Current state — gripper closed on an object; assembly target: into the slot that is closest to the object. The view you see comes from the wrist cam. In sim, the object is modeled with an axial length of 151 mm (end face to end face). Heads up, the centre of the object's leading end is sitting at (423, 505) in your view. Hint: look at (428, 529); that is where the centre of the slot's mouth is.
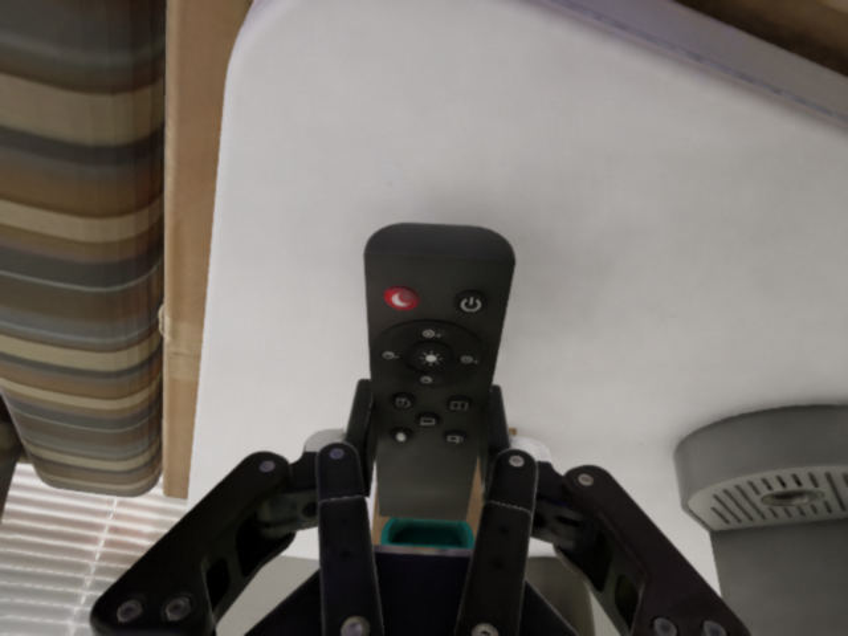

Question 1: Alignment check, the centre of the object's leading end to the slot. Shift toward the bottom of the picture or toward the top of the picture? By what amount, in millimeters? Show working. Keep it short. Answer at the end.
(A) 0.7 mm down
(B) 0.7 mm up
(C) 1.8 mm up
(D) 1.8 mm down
Leading end at (423, 505), slot at (428, 529)
Gap along the axis ≈ 34.2 mm
Pushed straight in, it lands at (422, 525)
Its miss has a component of 3.8 px toward the top of the picture
Scale that way ≈ 2.12 px/mm
Offset = 3.8 / 2.12 = 1.8 mm
So: D
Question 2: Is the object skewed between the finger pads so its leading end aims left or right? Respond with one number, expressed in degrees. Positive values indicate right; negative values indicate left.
-1
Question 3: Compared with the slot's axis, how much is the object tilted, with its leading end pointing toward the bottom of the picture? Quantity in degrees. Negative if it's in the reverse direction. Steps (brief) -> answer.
Leading end at (423, 505)
50 mm back along its center line: (426, 445)
If it were straight, that would be at (425, 465)
The difference has a component of 20.9 px toward the top of the picture
At about 2.58 px/mm, that's 20.9 / 2.58 = 8.1 mm
Its tail end leans asin(8.1 / 50) = 9° that way, so its leading end points toward the bottom of the picture
So: 9
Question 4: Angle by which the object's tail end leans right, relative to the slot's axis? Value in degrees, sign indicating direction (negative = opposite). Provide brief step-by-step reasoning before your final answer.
Leading end at (423, 505)
50 mm back along its center line: (426, 445)
If it were straight, that would be at (425, 465)
The difference has a component of 2.0 px right
At about 2.68 px/mm, that's 2.0 / 2.68 = 0.7 mm
Its tail end leans asin(0.7 / 50) = 1° that way, so its leading end points left
So: 1
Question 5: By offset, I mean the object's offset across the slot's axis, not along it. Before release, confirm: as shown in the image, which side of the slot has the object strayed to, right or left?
Left
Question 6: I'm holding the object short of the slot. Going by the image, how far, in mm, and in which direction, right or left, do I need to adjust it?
2.9 mm, right
